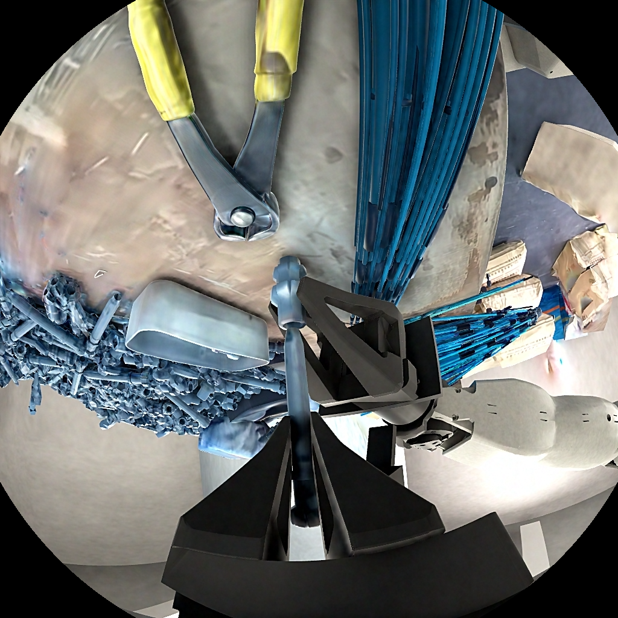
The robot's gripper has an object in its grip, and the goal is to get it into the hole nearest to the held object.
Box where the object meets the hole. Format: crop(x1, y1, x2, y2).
crop(240, 290, 350, 400)
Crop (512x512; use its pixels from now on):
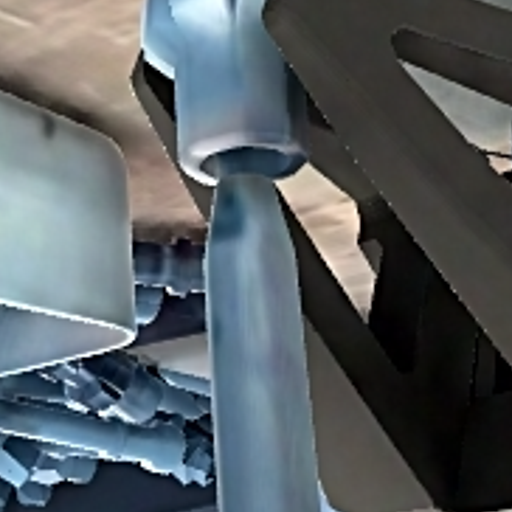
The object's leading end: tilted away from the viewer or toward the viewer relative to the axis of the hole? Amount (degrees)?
Away, 4°
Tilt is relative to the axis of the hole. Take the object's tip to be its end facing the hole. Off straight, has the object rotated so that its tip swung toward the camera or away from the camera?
Away from the camera
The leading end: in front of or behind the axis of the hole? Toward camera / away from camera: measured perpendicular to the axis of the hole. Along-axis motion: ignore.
Behind
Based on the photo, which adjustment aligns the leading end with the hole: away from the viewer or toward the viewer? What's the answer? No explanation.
Toward
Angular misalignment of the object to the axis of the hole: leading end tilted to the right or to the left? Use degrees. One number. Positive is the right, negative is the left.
0
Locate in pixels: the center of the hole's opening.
(245, 164)
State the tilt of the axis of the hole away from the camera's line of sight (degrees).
68°
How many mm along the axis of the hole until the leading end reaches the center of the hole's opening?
1.8 mm
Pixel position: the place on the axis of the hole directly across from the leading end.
(246, 178)
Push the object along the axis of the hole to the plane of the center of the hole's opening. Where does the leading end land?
(242, 171)
